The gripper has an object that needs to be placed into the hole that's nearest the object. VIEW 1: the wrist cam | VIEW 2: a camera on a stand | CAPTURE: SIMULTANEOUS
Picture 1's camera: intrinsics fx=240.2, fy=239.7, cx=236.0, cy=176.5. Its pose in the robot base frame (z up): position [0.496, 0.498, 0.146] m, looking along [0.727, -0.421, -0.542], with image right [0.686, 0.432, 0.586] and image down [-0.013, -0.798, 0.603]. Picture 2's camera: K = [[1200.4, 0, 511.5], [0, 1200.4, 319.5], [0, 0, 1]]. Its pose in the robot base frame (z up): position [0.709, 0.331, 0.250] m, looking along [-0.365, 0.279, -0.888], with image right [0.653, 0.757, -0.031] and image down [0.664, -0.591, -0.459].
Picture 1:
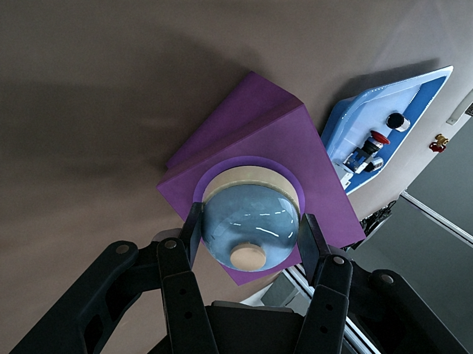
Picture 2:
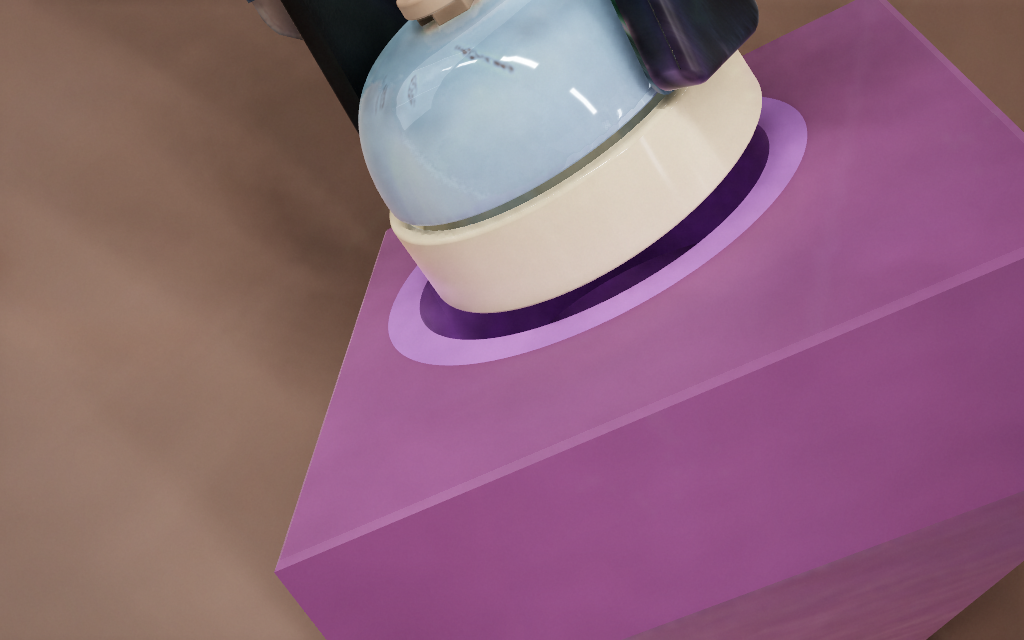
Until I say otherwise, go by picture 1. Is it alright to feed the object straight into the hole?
Not yet. Tilt the object's rear end 7 degrees towards the camera, pivoting on its leading end. Move the object 1.1 mm left and 4.4 mm away from the camera. Then push it straight in.
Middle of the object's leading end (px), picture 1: (249, 206)
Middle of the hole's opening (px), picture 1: (248, 207)
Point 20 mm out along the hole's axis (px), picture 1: (248, 224)
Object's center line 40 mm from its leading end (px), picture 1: (248, 252)
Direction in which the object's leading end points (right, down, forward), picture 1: [0.07, -0.55, 0.83]
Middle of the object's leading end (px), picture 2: (590, 182)
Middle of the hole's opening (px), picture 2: (586, 219)
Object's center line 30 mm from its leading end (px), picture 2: (497, 44)
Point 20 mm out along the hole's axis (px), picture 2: (534, 122)
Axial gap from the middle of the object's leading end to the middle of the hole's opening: 4.9 mm
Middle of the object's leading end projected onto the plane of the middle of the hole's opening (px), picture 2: (602, 205)
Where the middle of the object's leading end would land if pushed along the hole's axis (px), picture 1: (249, 202)
